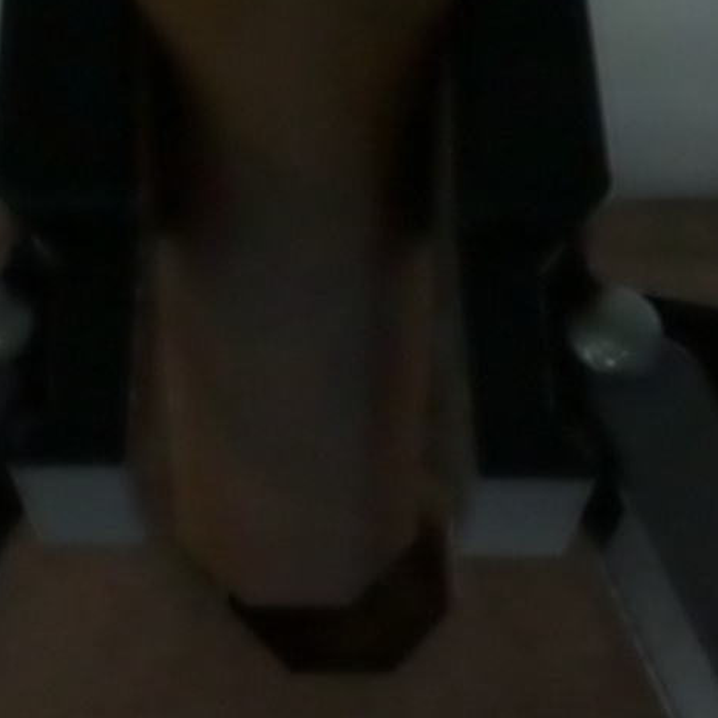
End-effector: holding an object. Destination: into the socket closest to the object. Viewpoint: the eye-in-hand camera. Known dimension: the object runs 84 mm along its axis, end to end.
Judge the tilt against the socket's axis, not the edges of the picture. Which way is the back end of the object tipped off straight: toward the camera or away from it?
The back end is tipped away from the camera.
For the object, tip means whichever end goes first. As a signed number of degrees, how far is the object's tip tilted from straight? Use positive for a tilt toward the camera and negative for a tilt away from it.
+12°
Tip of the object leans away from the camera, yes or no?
No
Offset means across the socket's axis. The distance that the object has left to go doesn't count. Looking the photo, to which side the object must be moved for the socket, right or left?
Right
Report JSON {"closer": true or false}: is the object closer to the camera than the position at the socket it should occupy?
{"closer": false}
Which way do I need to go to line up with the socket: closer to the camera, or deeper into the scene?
Closer to the camera.
